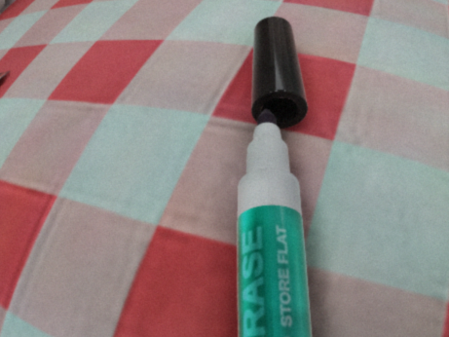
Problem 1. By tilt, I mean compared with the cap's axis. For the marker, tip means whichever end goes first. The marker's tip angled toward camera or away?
away
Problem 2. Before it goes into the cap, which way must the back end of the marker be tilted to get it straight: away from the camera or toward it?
The back end must be tilted 3° away from the camera.
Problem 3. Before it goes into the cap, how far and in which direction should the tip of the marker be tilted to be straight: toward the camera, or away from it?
3° toward the camera
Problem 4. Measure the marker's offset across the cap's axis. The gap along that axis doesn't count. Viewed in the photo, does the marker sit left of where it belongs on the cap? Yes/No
Yes
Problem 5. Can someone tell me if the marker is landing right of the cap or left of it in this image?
It's landing left of it.
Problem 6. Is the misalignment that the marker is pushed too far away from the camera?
No
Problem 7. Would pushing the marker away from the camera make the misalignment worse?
No
